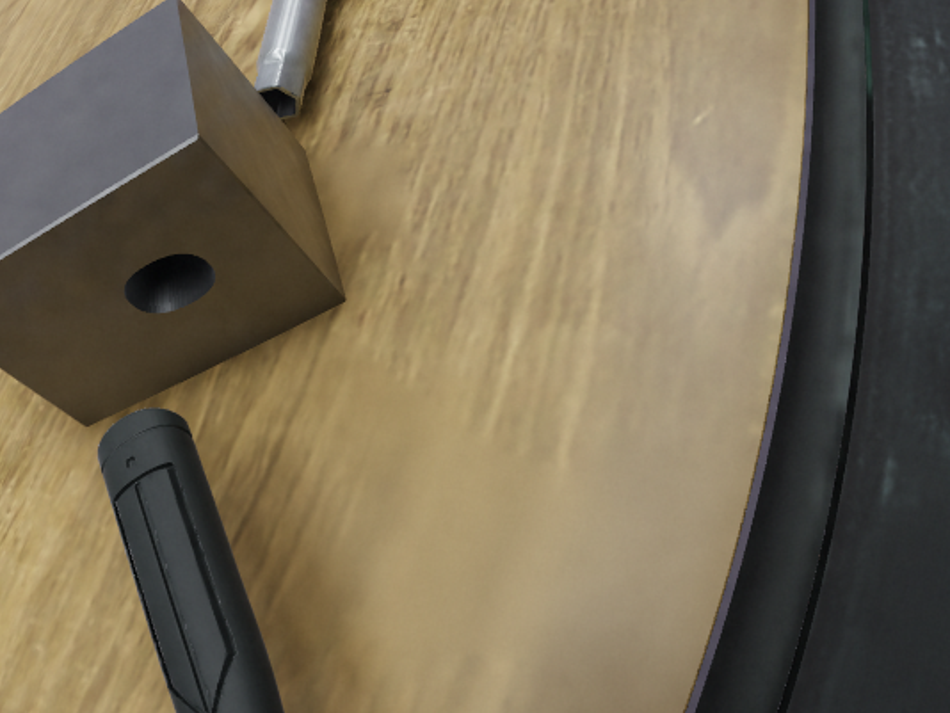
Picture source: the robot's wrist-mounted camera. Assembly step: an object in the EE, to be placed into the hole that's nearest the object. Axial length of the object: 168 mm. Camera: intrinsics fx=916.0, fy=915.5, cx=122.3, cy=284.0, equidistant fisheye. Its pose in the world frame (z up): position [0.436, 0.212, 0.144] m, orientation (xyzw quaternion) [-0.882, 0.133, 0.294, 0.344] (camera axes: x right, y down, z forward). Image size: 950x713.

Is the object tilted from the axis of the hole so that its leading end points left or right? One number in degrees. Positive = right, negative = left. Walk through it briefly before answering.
Leading end at (140, 432)
50 mm back along its center line: (213, 662)
If it were straight, that would be at (153, 682)
The difference has a component of 60.9 px right
At about 6.23 px/mm, that's 60.9 / 6.23 = 9.8 mm
Its tail end leans asin(9.8 / 50) = 11° that way, so its leading end points left
Answer: -11

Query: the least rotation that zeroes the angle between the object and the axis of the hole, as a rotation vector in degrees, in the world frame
[-2, 0, -12]

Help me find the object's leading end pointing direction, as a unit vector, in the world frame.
[-0.21, 0.98, 0.03]

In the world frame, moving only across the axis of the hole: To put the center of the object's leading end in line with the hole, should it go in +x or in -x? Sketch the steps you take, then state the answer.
Move right ≈ 7.9 mm, along [0.83, 0.00, -0.55]
Move away from the camera ≈ -10.0 mm, along [-0.55, 0.00, -0.83]
x: 7.9 × 0.83 + -10.0 × -0.55 = 12.1 mm
Answer: +x

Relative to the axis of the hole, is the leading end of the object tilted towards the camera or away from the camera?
Away

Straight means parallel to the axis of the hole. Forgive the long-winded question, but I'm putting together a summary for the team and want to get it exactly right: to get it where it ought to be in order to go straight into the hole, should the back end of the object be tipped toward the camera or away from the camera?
Away

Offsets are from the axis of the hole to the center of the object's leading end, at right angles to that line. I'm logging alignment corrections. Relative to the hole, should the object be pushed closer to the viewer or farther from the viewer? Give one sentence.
It should be pushed closer to the viewer.

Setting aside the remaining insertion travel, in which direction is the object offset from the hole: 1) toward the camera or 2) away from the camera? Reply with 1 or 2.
2

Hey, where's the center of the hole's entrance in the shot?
(169, 284)

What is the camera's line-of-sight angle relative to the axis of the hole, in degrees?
47

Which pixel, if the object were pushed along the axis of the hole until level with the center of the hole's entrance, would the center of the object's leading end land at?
(134, 319)
